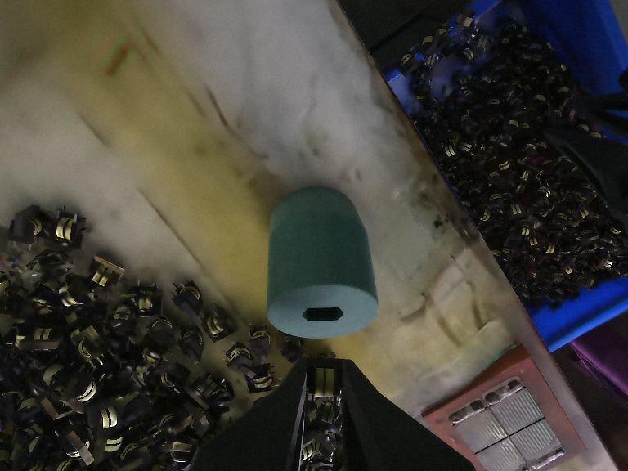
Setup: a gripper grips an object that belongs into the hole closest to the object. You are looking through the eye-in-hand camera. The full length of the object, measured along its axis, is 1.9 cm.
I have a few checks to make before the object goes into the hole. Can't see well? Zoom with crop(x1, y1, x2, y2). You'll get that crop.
crop(220, 250, 410, 440)
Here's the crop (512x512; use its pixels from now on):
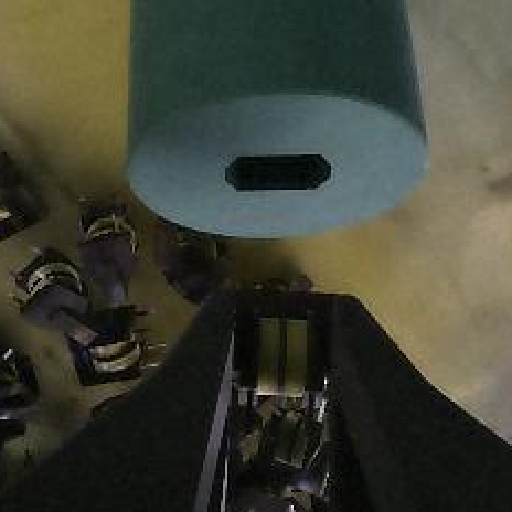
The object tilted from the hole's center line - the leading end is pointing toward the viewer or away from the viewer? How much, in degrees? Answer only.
Toward, 4°
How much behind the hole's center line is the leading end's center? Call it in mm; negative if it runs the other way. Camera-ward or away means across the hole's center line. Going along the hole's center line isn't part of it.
+5.4
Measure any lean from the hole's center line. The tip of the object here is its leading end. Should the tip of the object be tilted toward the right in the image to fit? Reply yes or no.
no
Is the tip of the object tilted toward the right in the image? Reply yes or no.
yes
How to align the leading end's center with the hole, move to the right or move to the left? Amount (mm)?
Right, 0.3 mm
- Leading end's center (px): (283,294)
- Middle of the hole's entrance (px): (278,173)
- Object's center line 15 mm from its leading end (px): (279,402)
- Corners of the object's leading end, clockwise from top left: (230,287), (337,293), (335,300), (230,295)
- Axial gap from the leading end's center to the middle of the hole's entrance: 16.5 mm
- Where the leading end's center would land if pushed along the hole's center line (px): (277,190)
